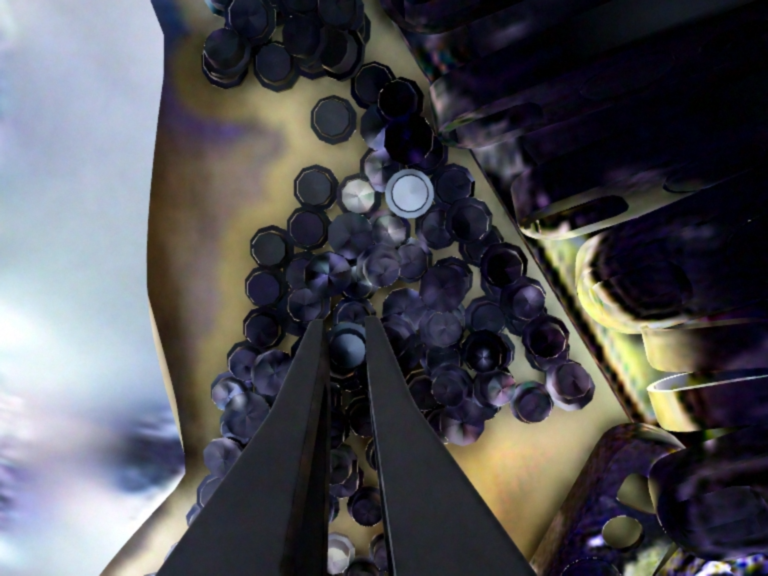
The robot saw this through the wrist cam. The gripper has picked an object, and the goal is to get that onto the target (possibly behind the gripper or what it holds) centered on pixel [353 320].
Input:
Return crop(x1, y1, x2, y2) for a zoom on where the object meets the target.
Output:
crop(300, 280, 420, 400)
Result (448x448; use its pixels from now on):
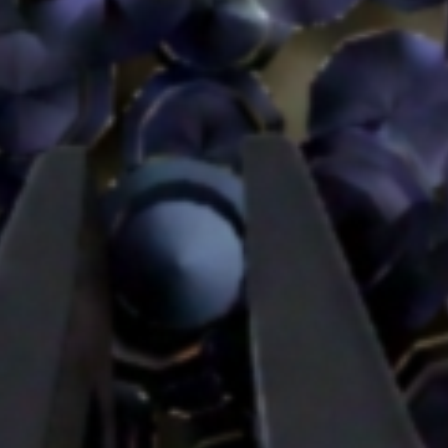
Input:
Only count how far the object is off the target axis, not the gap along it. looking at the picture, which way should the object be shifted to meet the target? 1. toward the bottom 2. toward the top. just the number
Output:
2
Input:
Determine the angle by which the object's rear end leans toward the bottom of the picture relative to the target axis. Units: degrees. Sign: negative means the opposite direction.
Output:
4
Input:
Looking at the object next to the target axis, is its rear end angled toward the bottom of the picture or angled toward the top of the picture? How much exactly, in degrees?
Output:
4° down
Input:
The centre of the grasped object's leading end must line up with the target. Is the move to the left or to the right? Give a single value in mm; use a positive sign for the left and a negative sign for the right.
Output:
-1
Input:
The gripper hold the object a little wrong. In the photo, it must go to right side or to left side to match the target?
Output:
Right side
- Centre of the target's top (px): (199, 152)
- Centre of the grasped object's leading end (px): (179, 240)
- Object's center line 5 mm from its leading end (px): (178, 264)
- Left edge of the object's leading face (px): (87, 242)
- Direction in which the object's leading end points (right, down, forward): [-0.05, -0.22, 0.97]
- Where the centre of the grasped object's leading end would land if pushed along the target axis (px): (188, 213)
